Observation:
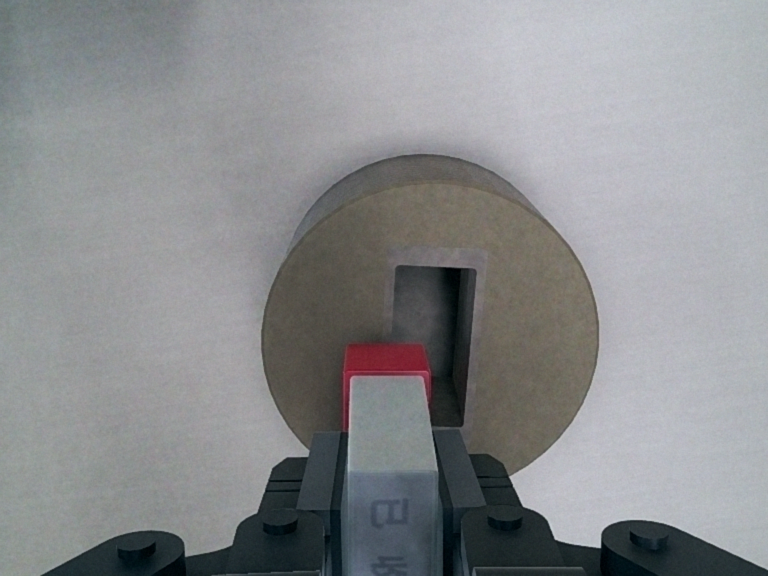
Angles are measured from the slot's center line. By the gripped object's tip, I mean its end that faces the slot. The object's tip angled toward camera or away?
away
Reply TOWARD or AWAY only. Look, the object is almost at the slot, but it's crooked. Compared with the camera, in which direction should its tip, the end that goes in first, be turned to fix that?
TOWARD
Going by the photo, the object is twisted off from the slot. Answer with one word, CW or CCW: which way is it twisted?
CCW
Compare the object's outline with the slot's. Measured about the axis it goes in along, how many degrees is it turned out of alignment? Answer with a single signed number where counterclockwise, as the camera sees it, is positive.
+2.4 degrees
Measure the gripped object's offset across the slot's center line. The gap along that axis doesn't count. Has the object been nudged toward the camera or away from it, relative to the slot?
Away from it
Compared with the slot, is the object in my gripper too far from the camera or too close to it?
It's too far from the camera.
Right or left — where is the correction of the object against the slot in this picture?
Right
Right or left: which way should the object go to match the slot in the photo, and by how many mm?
Right, 12 mm
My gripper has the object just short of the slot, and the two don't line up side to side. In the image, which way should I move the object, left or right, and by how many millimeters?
Right, 12 mm
